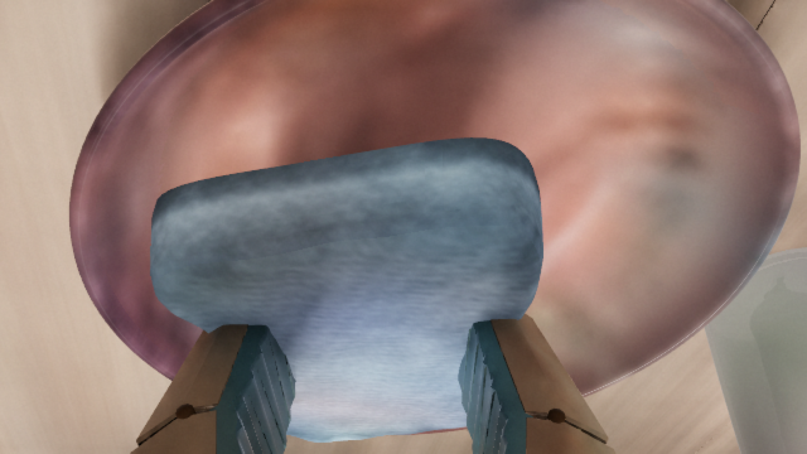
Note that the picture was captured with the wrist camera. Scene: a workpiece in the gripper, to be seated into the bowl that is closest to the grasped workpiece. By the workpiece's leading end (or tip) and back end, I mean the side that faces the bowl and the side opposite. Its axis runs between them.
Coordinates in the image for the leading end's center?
[372, 301]

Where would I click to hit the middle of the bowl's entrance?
[440, 279]

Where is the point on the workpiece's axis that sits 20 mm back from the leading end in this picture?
[374, 374]

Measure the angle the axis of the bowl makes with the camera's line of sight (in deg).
52°

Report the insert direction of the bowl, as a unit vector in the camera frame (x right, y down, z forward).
[-0.09, -0.73, 0.68]

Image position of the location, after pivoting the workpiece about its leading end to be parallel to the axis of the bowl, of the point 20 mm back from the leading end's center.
[376, 367]

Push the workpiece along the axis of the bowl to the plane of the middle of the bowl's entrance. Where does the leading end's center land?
[368, 246]

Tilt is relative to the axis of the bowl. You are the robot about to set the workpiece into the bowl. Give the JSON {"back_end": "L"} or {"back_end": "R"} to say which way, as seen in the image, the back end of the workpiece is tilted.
{"back_end": "L"}

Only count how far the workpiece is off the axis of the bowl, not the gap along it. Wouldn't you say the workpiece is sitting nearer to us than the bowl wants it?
Yes

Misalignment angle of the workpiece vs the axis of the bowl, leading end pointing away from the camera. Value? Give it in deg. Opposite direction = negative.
-11

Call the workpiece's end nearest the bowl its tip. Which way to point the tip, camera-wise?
Away from the camera.
